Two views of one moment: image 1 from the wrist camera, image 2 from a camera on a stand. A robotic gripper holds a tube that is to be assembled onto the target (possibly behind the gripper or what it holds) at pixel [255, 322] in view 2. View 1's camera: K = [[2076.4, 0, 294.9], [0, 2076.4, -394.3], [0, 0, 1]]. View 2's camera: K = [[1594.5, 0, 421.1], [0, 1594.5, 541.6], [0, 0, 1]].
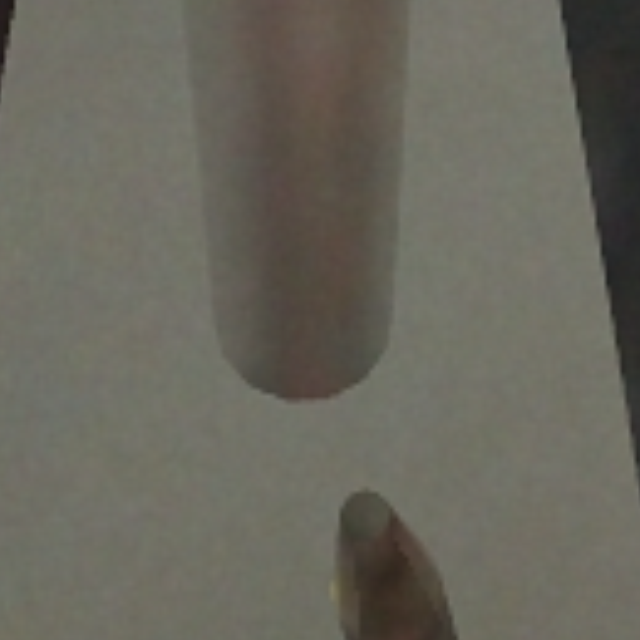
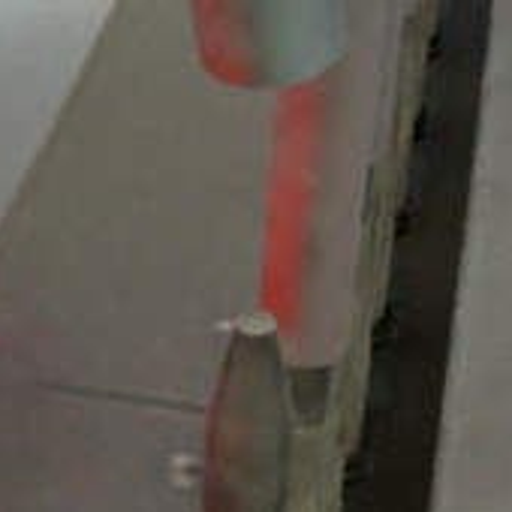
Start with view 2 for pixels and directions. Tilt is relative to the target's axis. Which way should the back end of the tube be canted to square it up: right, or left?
It should be canted right.
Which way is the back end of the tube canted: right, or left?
It's canted left.
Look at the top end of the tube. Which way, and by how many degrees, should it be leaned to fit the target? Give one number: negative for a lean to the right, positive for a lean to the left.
-11°
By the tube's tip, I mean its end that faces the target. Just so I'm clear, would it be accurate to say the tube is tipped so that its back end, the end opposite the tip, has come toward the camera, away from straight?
Yes
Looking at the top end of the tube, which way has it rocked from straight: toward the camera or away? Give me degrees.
Toward the camera, 6°
